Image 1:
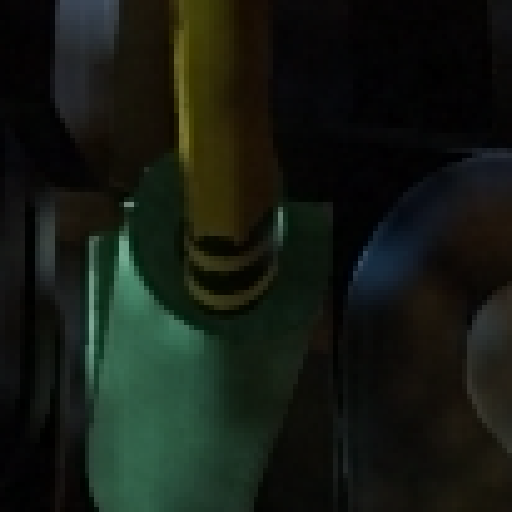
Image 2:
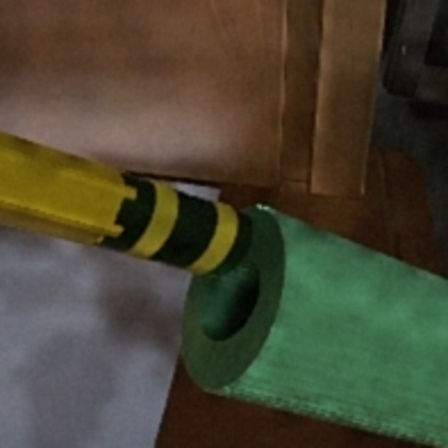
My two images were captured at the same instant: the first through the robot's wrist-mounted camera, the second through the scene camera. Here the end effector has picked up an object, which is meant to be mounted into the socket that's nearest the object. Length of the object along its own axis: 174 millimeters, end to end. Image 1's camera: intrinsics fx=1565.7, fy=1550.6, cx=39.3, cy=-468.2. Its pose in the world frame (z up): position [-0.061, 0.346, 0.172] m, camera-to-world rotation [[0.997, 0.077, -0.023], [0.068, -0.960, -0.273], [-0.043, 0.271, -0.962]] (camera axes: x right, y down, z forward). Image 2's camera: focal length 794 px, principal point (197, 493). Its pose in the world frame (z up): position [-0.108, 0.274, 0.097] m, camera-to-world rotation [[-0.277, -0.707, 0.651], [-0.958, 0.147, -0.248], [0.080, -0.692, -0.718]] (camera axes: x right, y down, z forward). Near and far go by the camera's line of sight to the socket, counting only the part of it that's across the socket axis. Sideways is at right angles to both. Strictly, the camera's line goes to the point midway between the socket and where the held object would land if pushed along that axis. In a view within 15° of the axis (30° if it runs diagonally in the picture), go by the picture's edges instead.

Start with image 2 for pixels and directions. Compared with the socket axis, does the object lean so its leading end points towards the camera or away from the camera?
Away
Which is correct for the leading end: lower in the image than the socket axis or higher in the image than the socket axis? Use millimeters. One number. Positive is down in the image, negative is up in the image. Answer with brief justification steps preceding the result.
Leading end at (236, 245), socket at (228, 299)
Gap along the axis ≈ 2.1 mm
Pushed straight in, it lands at (254, 252)
Its miss has a component of 53.3 px up in the image
Scale that way ≈ 10.5 px/mm
Offset = 53.3 / 10.5 = 5.1 mm
Answer: -5.1
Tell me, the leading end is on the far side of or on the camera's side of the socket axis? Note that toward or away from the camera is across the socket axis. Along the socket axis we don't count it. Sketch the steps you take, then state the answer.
Image 2: leading end at (236, 245), socket at (228, 299)
Image 1: leading end at (236, 283), socket at (230, 234)
Let g be the gap along the axis, d the offset away from image 2's camera, and s the offset downward in image 2
s ≈ -5.1 mm
In image 2 it looks 0.8 mm out along the axis: 0.87 g + 0.5 d + 0.02 s = 0.8
In image 1 it looks 1.6 mm across the axis (right is positive): 0.79 d - 0.61 s = 1.6
Solving: g = 2.1 mm, d = -1.9 mm
Answer: Camera's side
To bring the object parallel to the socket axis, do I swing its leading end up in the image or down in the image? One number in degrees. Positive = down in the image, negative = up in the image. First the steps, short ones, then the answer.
Leading end at (236, 245)
20 mm back along its center line: (45, 189)
If it were straight, that would be at (37, 173)
The difference has a component of 13.8 px down in the image
At about 12.86 px/mm, that's 13.8 / 12.86 = 1.1 mm
Its back end leans asin(1.1 / 20) = 3° that way, so its leading end points up in the image
Answer: 3
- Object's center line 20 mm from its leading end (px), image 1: (232, 162)
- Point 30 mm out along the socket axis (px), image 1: (277, 46)
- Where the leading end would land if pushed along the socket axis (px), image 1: (233, 294)
